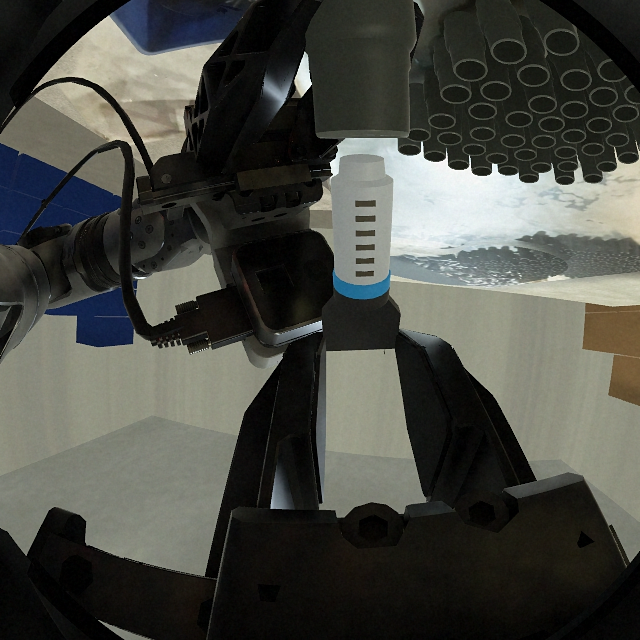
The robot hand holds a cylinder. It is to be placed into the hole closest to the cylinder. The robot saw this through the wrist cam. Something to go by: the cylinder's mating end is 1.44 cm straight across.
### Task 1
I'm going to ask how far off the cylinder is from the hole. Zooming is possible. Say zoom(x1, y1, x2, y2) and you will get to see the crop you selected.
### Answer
zoom(210, 120, 510, 420)
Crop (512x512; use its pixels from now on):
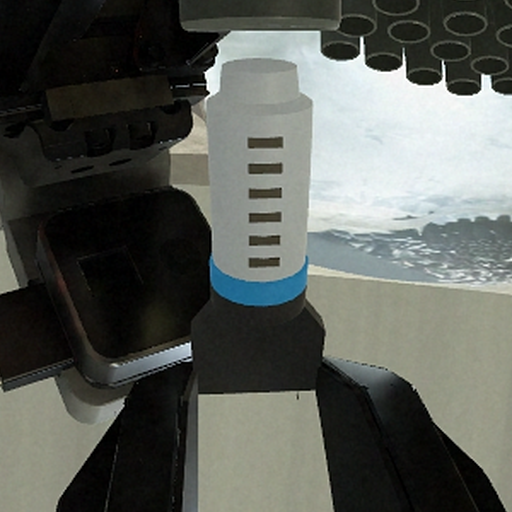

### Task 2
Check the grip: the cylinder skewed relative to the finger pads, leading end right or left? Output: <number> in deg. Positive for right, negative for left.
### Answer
+0.1

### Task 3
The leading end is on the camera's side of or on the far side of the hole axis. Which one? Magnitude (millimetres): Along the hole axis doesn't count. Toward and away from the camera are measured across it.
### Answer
Hard to tell from this view: probably between 13.0 mm to the camera's side and 17.0 mm to the far side. I'd look again from closer, or from another side.

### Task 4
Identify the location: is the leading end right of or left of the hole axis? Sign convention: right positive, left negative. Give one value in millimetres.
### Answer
-0.4

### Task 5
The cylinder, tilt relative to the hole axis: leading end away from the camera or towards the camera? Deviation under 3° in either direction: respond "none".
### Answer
towards

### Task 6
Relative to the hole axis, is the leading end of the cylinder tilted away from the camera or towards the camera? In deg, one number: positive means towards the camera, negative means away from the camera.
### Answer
+9.8

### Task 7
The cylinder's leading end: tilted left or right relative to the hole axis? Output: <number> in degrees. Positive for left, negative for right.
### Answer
-1.1

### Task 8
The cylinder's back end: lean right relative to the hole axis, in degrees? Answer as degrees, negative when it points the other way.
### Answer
-1.1

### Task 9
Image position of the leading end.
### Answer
x=259, y=65

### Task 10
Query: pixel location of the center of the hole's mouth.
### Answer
x=260, y=27

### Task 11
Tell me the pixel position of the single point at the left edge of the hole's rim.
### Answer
x=190, y=30

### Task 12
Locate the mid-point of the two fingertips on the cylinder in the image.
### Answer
x=255, y=370

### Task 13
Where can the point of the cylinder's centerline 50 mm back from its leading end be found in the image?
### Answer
x=257, y=352

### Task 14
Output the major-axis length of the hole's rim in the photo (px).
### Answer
141 px

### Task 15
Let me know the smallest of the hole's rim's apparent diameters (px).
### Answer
5 px

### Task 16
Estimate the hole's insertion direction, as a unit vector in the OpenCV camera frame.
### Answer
[-0.06, -0.87, -0.50]

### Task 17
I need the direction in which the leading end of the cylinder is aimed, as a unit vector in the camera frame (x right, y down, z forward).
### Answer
[-0.06, -0.77, -0.64]

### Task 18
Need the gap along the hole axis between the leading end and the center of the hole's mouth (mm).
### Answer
5.1 mm

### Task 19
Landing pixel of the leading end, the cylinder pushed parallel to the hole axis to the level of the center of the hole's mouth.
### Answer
x=257, y=27

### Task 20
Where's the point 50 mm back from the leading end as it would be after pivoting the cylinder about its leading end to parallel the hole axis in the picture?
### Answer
x=262, y=383

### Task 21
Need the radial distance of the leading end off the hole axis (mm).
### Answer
0.7 mm
